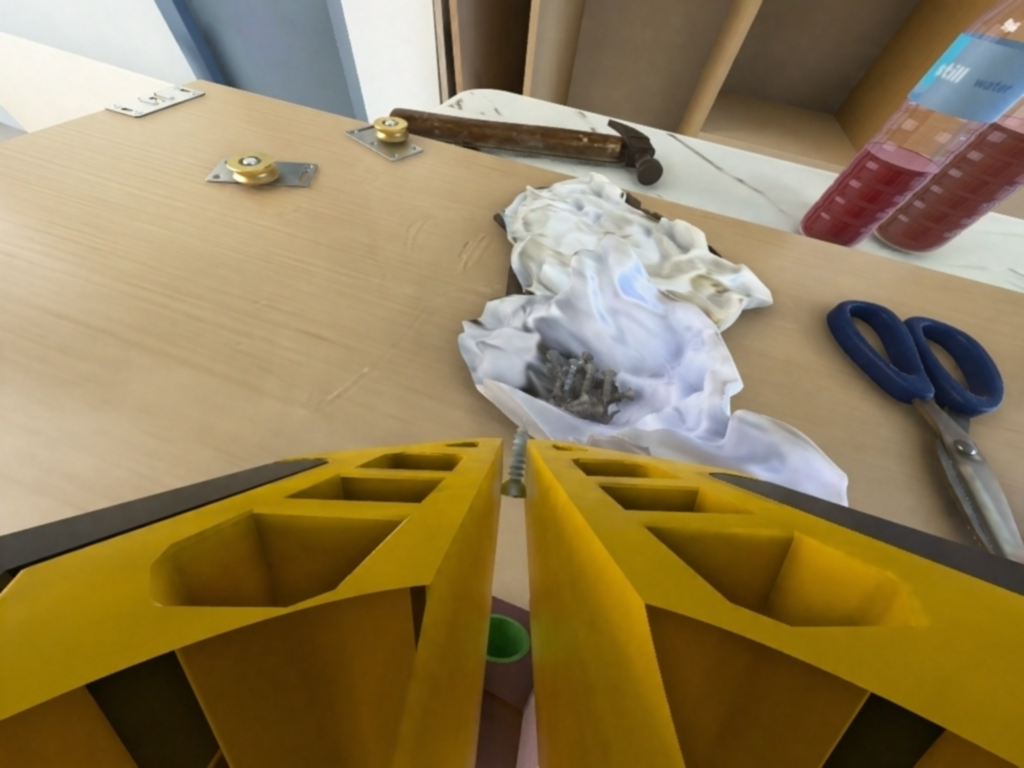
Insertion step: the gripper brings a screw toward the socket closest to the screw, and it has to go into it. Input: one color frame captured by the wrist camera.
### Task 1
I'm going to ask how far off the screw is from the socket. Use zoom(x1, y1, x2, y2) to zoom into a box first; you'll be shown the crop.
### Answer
zoom(330, 320, 670, 660)
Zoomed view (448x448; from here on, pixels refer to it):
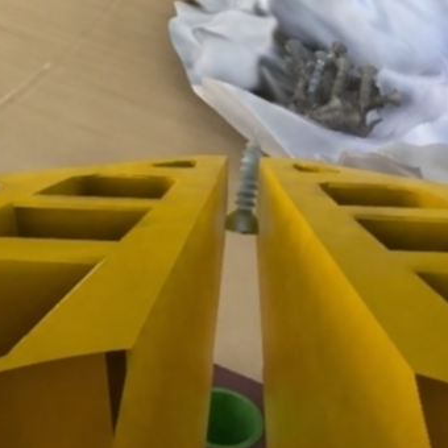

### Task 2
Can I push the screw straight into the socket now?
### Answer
No. Move the screw 4.9 mm toward the viewer. Then slide it straight in.
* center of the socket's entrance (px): (219,416)
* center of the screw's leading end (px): (240,231)
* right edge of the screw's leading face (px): (263,235)
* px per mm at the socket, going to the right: 7.0
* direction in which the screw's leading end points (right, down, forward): [-0.15, 0.99, -0.08]

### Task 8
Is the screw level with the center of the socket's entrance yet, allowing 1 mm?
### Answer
no
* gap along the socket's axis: 24.9 mm
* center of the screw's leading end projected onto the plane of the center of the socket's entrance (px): (217,393)
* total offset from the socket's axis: 5.0 mm
